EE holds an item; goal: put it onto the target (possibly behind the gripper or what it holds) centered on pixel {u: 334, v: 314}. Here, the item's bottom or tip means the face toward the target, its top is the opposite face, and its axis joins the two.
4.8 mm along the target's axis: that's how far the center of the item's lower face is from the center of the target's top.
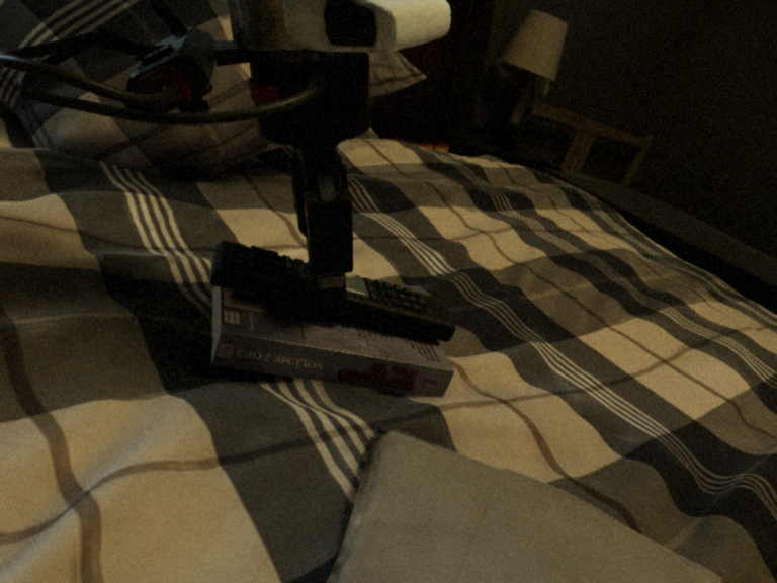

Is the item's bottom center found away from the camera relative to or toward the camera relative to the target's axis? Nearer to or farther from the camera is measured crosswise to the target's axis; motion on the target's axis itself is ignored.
Away
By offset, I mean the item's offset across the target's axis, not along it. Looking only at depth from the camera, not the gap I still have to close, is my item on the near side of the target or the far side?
It's on the far side.
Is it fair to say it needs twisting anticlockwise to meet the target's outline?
Yes
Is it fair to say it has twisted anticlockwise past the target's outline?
No
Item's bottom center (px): (333, 304)
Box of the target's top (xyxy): [219, 261, 455, 371]
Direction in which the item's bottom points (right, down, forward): [-0.36, 0.85, 0.37]
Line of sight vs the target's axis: 63.9 deg
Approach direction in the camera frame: [-0.33, 0.86, 0.38]
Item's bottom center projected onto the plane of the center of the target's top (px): (331, 309)
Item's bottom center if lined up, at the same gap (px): (336, 309)
